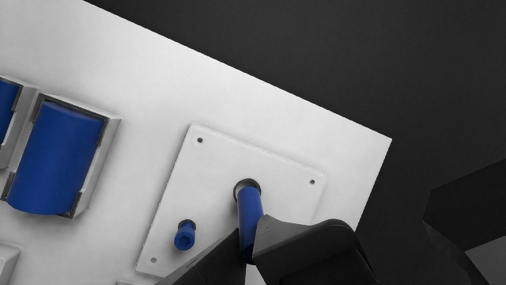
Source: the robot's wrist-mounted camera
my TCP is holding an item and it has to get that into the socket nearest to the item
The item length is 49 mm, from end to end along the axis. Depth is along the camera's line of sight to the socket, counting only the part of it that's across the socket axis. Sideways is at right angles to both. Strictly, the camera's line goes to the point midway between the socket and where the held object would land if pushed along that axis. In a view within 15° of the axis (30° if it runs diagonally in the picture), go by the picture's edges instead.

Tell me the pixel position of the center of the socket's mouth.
[247, 192]

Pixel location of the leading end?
[248, 195]

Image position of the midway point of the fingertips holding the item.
[255, 225]

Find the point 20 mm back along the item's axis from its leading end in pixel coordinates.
[251, 215]

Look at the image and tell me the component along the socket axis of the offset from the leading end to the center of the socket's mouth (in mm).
7.9 mm

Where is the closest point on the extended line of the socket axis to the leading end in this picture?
[248, 195]

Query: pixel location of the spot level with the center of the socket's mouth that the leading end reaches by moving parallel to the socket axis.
[246, 192]

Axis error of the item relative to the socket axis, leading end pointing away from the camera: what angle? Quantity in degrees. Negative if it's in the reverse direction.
-16

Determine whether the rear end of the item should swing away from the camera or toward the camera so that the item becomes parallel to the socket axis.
toward

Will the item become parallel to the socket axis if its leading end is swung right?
no

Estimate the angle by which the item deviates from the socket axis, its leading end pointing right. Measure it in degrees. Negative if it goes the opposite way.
+13

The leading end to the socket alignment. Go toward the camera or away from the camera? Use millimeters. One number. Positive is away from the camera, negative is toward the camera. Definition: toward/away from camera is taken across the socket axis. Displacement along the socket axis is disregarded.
+0.3
